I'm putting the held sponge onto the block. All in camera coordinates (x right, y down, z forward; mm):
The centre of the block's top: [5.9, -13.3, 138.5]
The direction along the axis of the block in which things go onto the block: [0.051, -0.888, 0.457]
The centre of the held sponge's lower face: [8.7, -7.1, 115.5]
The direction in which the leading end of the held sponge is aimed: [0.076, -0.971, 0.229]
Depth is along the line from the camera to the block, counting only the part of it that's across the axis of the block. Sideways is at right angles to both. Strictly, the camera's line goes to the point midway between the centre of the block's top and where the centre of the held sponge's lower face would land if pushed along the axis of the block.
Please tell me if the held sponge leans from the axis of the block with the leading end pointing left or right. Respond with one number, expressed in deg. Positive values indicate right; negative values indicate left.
2

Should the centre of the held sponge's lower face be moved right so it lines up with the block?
no

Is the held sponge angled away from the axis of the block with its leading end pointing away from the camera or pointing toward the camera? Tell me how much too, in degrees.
toward, 14°

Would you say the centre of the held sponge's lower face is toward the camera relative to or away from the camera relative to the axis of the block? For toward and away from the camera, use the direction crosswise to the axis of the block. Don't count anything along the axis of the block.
toward
